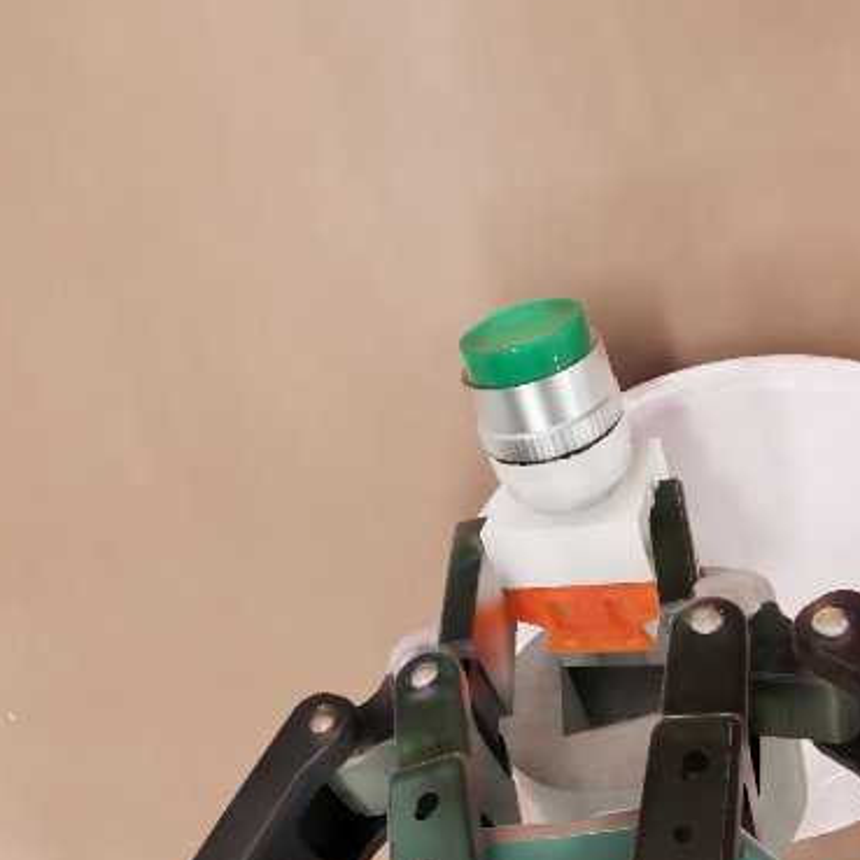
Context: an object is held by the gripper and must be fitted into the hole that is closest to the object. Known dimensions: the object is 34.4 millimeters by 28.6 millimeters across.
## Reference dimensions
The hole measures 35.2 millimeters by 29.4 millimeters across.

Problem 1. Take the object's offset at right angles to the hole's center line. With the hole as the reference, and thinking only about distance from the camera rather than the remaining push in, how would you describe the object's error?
Further from the camera than the target
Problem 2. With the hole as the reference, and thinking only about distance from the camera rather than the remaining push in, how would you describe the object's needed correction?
Closer to the camera
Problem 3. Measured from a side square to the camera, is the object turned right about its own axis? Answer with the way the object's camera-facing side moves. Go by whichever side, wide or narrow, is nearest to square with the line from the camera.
no
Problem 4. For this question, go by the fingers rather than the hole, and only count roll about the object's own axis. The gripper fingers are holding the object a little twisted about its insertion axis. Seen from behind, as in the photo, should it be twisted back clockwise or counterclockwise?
Counterclockwise
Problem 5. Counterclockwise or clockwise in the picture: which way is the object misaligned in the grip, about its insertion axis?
clockwise
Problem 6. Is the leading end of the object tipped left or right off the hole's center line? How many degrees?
0°
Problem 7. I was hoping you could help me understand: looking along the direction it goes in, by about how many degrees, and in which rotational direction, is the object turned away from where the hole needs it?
18° clockwise
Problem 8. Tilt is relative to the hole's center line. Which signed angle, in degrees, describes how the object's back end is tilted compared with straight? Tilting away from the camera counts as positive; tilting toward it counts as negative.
-6°
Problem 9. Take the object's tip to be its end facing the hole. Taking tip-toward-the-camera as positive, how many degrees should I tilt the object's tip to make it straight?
6 degrees
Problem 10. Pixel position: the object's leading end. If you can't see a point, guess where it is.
x=628, y=649
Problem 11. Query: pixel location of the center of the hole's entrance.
x=634, y=673
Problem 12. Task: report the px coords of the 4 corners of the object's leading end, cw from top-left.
x=573, y=635, x=694, y=631, x=689, y=664, x=563, y=666
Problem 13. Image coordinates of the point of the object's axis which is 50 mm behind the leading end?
x=569, y=473
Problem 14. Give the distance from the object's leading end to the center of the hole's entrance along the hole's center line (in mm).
3 mm
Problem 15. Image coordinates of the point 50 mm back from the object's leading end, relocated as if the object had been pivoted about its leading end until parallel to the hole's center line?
x=564, y=462
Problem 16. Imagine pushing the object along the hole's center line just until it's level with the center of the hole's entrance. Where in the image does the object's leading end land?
x=632, y=660
